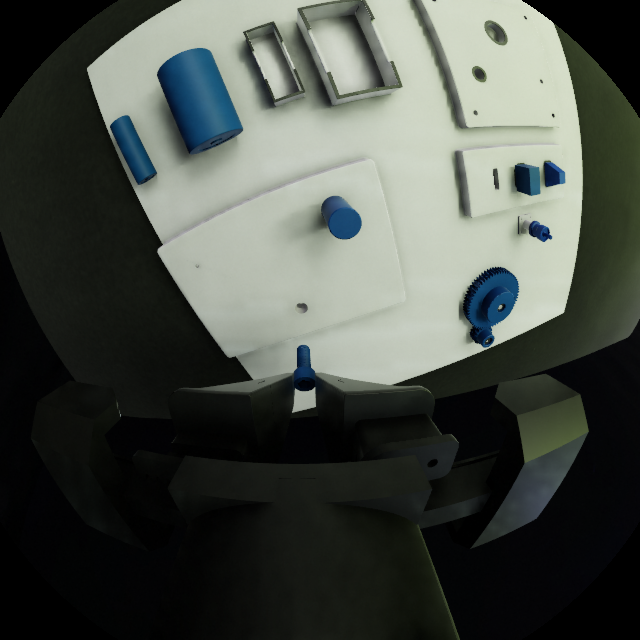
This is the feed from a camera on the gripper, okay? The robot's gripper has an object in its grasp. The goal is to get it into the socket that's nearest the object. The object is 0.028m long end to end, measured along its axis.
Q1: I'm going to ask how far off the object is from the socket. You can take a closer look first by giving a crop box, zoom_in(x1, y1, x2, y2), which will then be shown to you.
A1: zoom_in(240, 270, 370, 400)
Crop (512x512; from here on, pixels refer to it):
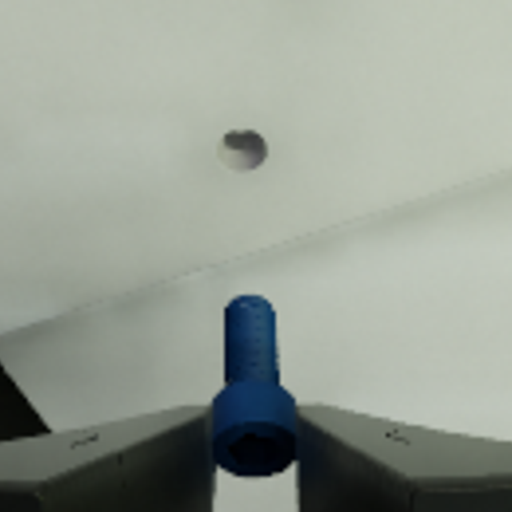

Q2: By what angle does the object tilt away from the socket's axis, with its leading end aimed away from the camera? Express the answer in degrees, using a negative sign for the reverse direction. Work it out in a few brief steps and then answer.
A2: Leading end at x=249, y=313
20 mm back along its center line: x=253, y=407
If it were straight, that would be at x=254, y=406
The difference has a component of 0.8 px further from the camera
At about 4.72 px/mm, that's 0.8 / 4.72 = 0.2 mm
Its tail end leans asin(0.2 / 20) = 1° that way, so its leading end points nearer to the camera
Answer: -1

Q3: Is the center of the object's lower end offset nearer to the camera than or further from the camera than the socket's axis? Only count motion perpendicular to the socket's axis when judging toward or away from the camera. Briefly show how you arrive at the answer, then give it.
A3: Leading end at x=249, y=313, socket at x=241, y=151
Gap along the axis ≈ 34.7 mm
Pushed straight in, it lands at x=244, y=187
Its miss has a component of 36.2 px further from the camera
Scale that way ≈ 4.55 px/mm
Offset = 36.2 / 4.55 = 8.0 mm
Answer: Further

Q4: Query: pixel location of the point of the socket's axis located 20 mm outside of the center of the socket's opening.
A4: x=244, y=217

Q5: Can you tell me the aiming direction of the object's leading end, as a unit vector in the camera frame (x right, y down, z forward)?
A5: [-0.07, -0.59, 0.81]
